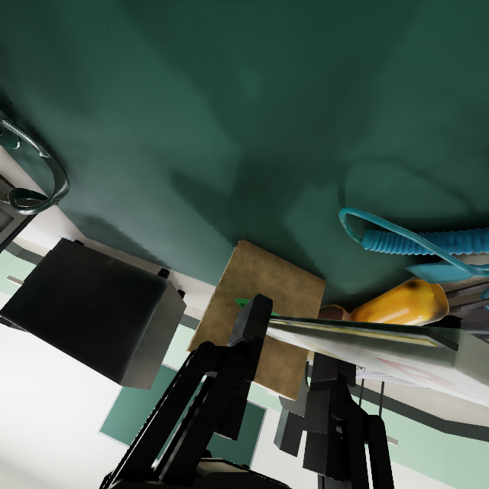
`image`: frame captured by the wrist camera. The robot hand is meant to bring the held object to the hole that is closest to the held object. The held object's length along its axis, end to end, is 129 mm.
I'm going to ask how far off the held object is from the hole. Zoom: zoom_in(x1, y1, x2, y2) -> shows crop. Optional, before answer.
zoom_in(170, 190, 390, 410)
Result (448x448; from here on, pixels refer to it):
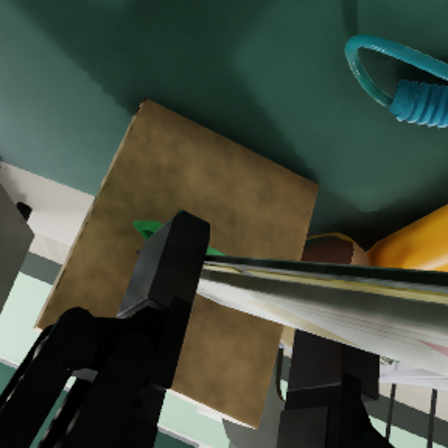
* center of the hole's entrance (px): (183, 246)
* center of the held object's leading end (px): (181, 273)
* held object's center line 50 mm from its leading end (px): (248, 287)
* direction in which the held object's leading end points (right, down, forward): [-0.23, 0.23, 0.94]
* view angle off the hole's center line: 21°
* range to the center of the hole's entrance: 17.1 cm
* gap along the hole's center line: 2.5 mm
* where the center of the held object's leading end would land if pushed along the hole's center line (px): (178, 274)
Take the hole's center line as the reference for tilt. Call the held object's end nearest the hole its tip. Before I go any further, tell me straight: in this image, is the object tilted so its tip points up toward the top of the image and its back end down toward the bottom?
Yes
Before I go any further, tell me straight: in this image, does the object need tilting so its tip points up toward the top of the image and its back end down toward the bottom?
No
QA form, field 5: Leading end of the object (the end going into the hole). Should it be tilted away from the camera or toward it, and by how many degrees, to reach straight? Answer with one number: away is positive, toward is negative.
-6°
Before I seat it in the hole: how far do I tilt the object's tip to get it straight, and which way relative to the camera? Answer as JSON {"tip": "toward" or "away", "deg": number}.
{"tip": "toward", "deg": 6}
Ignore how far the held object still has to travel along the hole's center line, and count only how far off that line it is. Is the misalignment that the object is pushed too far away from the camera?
No
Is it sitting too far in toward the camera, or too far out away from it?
Too far in toward the camera
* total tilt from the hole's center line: 10°
